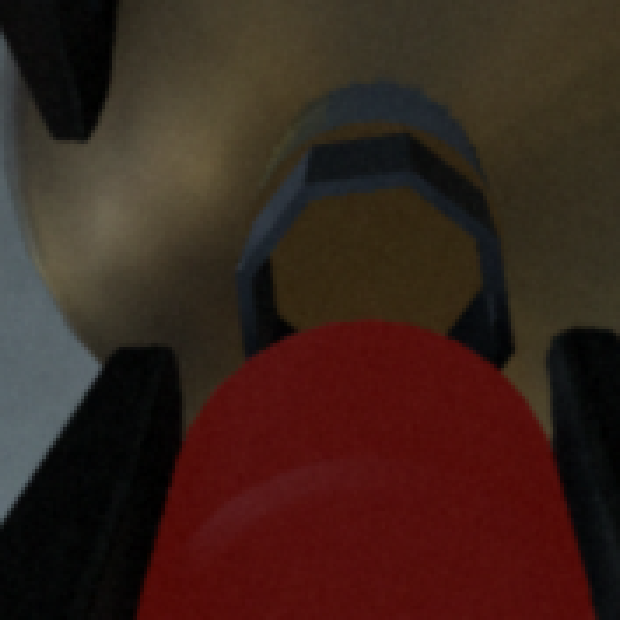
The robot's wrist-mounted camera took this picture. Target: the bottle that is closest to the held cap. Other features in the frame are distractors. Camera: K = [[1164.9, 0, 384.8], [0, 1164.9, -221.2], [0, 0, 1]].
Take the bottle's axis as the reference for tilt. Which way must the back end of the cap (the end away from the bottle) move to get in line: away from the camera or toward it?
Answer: Toward it
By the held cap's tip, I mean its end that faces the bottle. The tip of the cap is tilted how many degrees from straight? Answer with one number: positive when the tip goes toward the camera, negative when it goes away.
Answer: +5°
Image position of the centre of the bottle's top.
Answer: (375, 314)
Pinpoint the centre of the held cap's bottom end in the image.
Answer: (365, 501)
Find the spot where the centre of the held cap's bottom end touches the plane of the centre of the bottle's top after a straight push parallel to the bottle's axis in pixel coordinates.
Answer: (366, 438)
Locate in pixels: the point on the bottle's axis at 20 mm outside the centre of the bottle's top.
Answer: (376, 414)
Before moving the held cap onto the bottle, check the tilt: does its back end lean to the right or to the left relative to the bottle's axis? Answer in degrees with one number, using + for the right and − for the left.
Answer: 0
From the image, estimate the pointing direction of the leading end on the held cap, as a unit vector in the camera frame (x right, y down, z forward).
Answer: [-0.02, -0.01, 1.00]
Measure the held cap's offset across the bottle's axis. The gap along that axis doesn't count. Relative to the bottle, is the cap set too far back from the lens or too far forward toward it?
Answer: Too far back from the lens, 11.0 mm.
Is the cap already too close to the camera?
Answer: No
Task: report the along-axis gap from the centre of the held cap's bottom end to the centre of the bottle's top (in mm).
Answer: 10.8 mm
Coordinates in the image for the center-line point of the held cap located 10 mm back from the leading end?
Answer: (366, 587)
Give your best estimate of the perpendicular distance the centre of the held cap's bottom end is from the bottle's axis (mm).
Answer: 11.0 mm
